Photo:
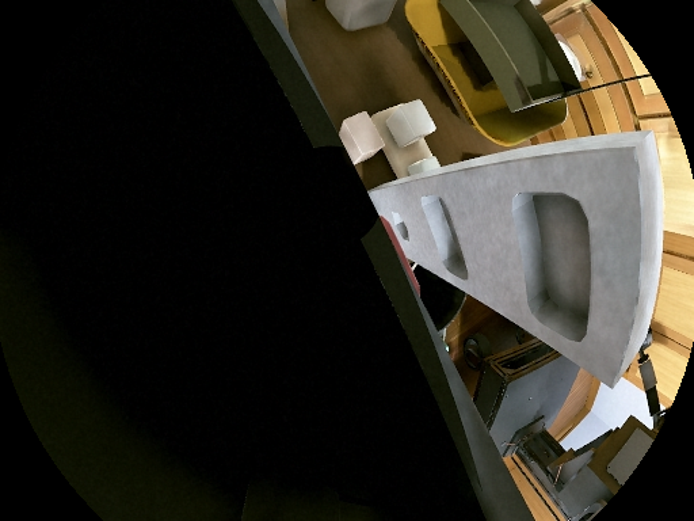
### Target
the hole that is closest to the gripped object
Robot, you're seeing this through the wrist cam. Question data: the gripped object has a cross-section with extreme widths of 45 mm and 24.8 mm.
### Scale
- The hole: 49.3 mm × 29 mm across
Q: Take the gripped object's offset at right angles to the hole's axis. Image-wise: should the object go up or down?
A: Down
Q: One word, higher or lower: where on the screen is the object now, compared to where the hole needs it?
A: higher
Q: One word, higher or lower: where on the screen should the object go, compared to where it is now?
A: lower
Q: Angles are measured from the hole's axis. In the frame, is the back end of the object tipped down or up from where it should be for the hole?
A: down
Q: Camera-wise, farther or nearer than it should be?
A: Nearer
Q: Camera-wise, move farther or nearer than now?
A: Farther
